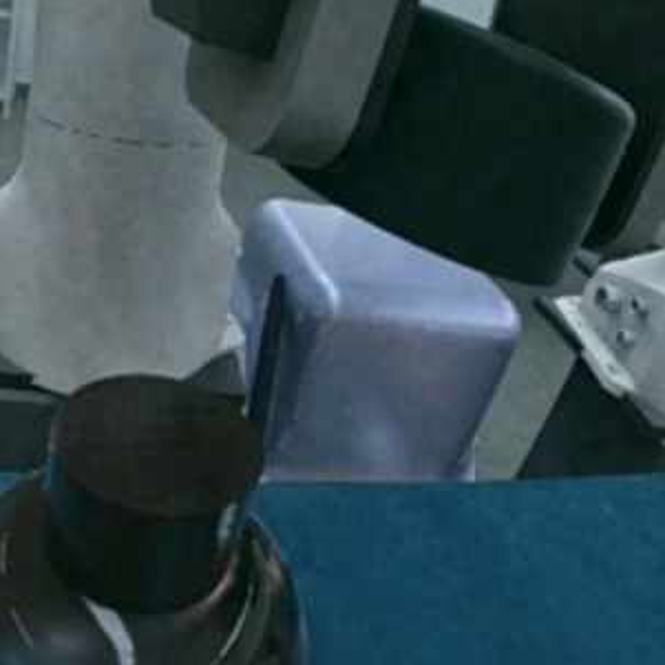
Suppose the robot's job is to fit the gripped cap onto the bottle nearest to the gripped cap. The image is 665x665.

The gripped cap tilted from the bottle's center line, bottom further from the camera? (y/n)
no
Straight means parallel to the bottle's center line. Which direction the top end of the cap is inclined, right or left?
It is inclined to the right.
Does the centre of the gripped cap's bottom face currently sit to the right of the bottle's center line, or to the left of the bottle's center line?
right
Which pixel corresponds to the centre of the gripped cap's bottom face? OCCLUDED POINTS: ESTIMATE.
(419, 205)
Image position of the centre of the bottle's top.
(159, 436)
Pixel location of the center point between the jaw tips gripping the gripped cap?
(449, 106)
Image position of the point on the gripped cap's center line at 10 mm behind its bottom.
(462, 100)
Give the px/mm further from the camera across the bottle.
5.7
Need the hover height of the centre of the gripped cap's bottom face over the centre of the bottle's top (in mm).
32.7
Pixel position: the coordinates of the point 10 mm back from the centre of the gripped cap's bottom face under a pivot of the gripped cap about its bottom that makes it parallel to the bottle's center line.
(451, 96)
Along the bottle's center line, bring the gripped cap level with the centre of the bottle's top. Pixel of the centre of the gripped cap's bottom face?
(318, 487)
